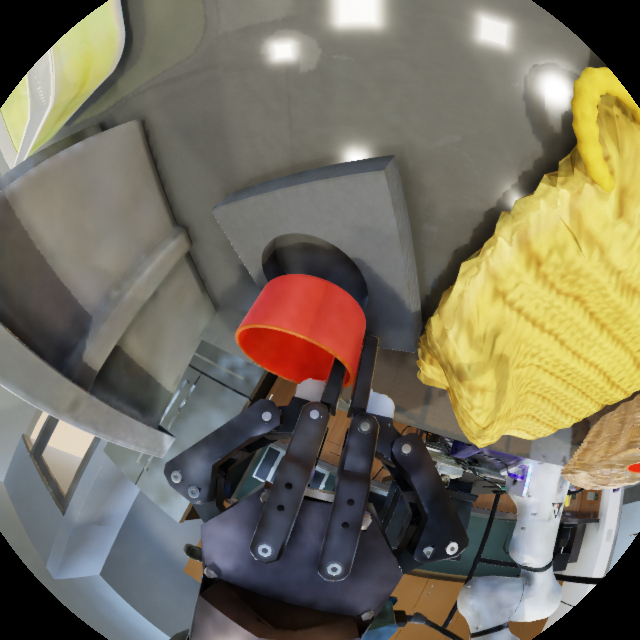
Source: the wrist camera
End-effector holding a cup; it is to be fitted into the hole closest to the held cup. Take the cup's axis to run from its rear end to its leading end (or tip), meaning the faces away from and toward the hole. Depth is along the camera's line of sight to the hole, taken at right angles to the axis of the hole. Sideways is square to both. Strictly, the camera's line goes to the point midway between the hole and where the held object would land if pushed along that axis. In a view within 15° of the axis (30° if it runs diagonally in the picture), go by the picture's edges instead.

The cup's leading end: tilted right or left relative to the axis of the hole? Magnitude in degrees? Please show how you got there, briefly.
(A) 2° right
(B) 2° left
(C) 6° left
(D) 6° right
Leading end at (313, 310)
30 mm back along its center line: (294, 358)
If it were straight, that would be at (288, 355)
The difference has a component of 6.5 px right
At about 2.03 px/mm, that's 6.5 / 2.03 = 3.2 mm
Its rear end leans asin(3.2 / 30) = 6° that way, so its leading end points left
=> C

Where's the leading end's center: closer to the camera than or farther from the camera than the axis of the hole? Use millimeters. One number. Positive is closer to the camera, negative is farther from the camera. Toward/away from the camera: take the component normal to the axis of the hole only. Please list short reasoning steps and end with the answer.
Leading end at (313, 310), hole at (311, 282)
Gap along the axis ≈ 10.0 mm
Pushed straight in, it lands at (321, 297)
Its miss has a component of 7.7 px farther from the camera
Scale that way ≈ 1.08 px/mm
Offset = 7.7 / 1.08 = 7.1 mm
=> -7.1

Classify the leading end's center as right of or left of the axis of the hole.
right
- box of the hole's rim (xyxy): [261, 233, 368, 321]
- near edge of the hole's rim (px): (332, 244)
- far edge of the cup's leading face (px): (299, 331)
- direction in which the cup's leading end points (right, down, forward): [0.31, -0.79, 0.52]
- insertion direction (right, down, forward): [0.41, -0.75, 0.53]
